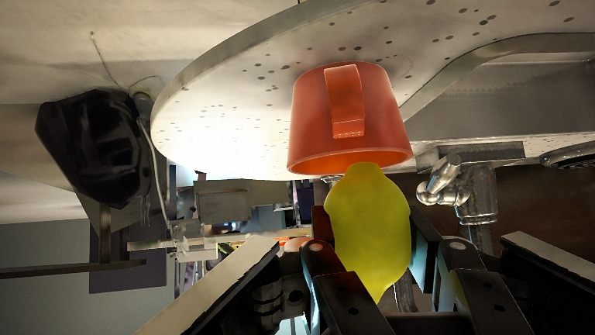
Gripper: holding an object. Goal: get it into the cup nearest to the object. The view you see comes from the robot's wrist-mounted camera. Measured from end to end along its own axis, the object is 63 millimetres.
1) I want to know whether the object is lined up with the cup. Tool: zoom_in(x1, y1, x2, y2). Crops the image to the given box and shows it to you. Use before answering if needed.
zoom_in(170, 25, 480, 335)
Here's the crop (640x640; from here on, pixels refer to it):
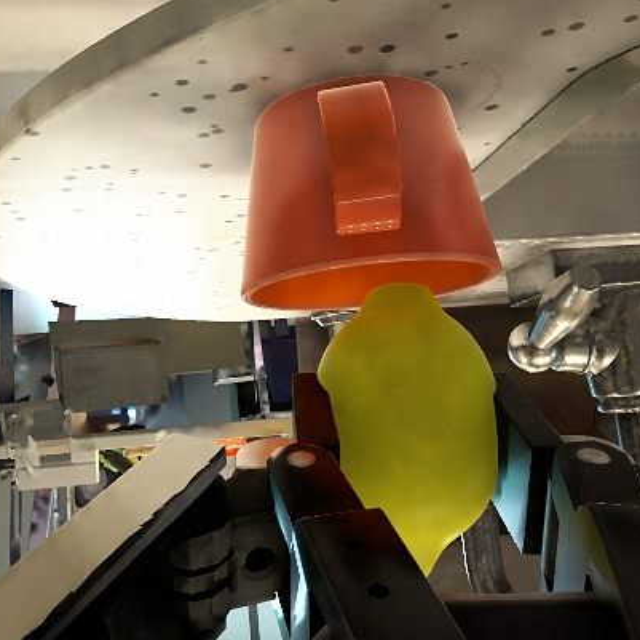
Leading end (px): x=399, y=285
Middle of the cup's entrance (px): x=369, y=288
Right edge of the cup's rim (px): x=490, y=275
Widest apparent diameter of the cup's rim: 241 px
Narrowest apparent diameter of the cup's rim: 42 px
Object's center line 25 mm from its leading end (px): x=404, y=398
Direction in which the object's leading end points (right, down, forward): [0.01, -0.97, 0.26]
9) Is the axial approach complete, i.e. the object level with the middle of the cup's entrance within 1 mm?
Yes
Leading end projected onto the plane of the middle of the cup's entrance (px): x=399, y=283
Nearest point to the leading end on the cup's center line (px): x=369, y=290
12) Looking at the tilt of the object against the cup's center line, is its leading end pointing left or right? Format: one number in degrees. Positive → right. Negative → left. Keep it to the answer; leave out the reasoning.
4
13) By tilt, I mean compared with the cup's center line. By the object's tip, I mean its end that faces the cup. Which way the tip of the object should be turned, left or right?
It should be turned to the left.
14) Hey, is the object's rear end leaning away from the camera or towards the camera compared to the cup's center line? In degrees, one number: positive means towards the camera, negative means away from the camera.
5
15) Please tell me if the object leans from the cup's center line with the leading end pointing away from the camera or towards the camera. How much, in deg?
5° away
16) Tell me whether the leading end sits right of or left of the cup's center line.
Right
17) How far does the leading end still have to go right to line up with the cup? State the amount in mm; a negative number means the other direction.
-6.8
